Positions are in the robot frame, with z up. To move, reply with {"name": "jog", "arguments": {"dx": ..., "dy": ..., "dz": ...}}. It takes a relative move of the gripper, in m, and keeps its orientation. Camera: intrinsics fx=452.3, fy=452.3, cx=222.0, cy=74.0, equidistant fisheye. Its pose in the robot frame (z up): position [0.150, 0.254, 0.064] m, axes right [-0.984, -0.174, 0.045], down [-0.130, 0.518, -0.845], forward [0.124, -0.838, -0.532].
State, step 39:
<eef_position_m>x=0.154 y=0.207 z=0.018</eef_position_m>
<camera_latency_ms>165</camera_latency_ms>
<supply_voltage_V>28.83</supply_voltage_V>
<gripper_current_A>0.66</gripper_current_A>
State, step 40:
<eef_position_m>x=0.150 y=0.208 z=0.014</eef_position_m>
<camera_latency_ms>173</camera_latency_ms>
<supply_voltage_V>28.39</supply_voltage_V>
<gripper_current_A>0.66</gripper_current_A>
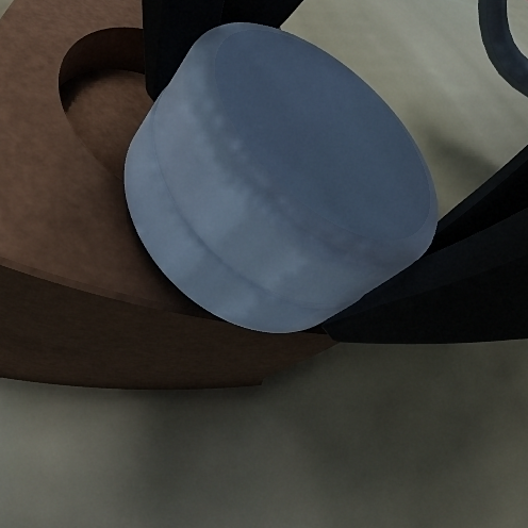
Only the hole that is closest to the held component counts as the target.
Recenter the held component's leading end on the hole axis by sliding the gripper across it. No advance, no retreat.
{"name": "jog", "arguments": {"dx": 0.015, "dy": -0.017, "dz": 0.007}}
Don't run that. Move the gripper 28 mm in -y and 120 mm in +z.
{"name": "jog", "arguments": {"dx": 0.000, "dy": -0.028, "dz": 0.120}}
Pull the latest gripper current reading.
0.66 A
